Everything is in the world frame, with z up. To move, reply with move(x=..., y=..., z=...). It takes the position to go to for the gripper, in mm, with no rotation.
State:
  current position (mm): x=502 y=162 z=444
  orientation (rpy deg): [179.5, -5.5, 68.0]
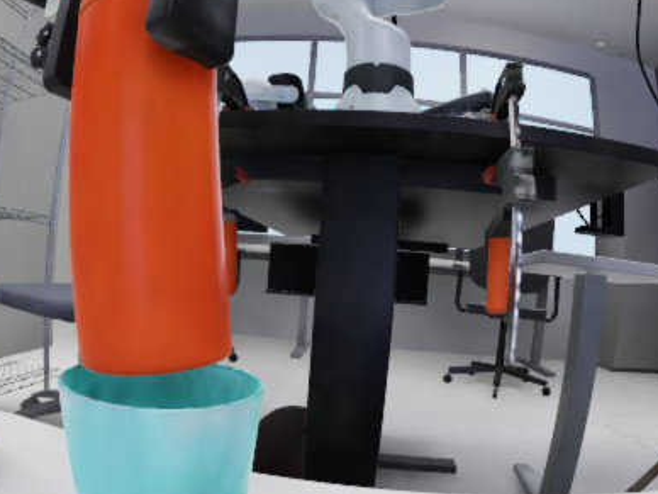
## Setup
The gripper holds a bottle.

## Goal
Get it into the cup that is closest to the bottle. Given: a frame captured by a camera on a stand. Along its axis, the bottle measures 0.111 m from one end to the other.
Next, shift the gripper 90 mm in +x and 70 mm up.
move(x=592, y=162, z=514)
